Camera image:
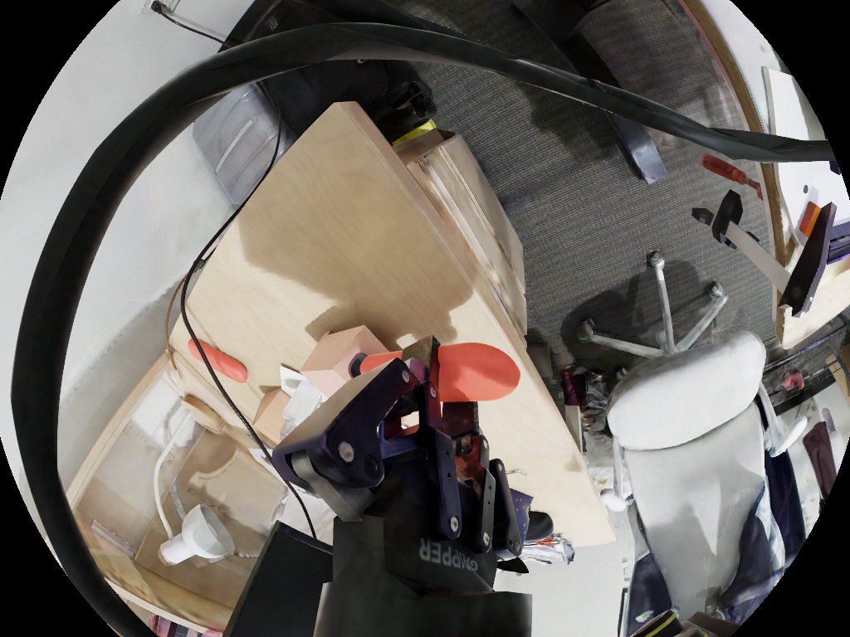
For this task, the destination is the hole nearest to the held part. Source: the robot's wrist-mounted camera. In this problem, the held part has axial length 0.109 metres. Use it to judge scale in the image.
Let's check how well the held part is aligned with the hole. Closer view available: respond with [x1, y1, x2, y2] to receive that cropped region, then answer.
[270, 210, 550, 490]
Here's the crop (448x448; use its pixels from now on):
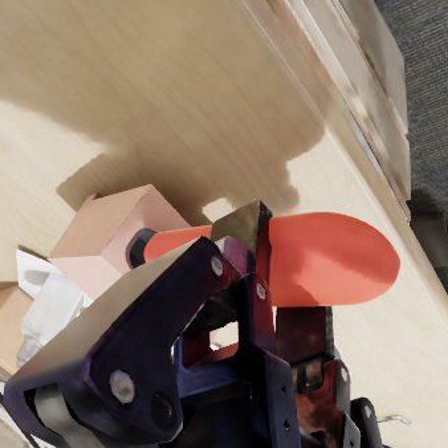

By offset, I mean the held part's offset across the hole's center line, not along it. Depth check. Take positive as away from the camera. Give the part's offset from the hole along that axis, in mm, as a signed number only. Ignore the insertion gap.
-1.8

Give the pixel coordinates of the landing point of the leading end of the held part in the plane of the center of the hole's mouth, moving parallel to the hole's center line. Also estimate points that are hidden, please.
(162, 270)

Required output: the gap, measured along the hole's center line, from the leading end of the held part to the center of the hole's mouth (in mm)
12.6

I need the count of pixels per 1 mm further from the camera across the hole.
1.7

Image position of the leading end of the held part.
(178, 269)

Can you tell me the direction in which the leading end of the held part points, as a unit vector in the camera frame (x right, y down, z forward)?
[-0.70, 0.17, 0.69]

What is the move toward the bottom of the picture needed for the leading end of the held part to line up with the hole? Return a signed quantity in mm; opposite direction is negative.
+0.6

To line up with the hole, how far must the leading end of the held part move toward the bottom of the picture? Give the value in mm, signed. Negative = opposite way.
+0.6

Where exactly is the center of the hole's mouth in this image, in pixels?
(165, 271)

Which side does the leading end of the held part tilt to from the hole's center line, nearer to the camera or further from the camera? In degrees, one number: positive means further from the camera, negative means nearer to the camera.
0

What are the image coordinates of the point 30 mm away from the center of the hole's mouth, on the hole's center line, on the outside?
(205, 270)

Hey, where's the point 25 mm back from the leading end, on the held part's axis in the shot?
(213, 268)

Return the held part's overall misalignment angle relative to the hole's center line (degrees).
1
